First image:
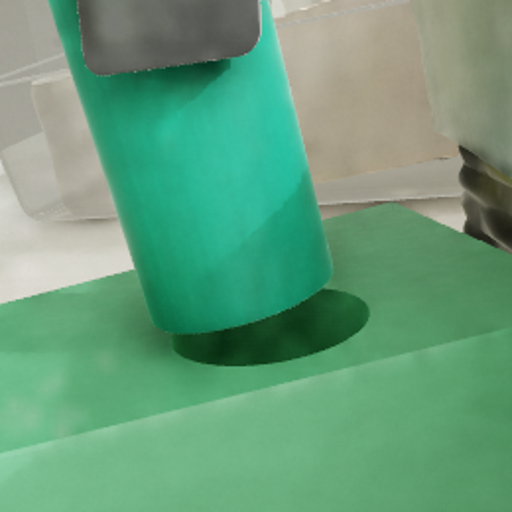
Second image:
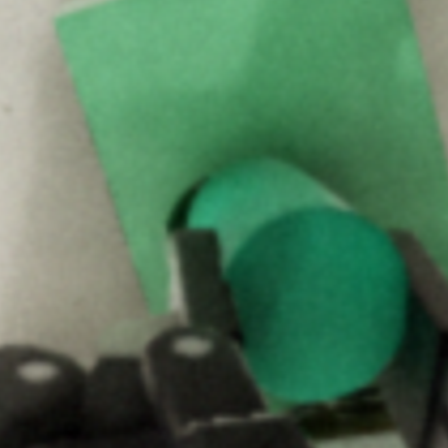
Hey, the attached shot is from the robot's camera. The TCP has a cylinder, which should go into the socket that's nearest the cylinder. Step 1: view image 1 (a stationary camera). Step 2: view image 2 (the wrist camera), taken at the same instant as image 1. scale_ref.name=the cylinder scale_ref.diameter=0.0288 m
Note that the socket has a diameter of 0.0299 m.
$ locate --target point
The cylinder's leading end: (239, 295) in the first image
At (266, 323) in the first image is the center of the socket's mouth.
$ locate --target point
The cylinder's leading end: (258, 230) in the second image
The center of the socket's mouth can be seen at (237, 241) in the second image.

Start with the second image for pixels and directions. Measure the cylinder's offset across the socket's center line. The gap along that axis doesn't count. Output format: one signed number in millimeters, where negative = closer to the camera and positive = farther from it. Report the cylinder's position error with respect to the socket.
-2.2

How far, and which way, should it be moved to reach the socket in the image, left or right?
4.6 mm left

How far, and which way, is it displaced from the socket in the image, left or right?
4.6 mm right

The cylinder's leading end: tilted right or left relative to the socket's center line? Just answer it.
left

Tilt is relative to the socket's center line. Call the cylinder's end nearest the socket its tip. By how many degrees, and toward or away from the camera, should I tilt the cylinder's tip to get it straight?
5.8 degrees, toward the camera.

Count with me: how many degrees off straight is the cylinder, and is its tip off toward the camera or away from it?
5.8 degrees, away from the camera.
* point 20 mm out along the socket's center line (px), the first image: (248, 198)
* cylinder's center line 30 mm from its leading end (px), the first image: (186, 108)
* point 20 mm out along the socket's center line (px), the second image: (247, 274)
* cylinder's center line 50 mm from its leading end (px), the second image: (304, 290)
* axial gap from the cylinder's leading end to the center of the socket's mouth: 3.9 mm
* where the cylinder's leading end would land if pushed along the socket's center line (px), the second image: (256, 224)
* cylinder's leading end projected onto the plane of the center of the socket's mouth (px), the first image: (243, 318)

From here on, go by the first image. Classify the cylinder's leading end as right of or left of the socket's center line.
left

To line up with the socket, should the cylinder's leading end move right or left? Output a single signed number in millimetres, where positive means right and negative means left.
3.3
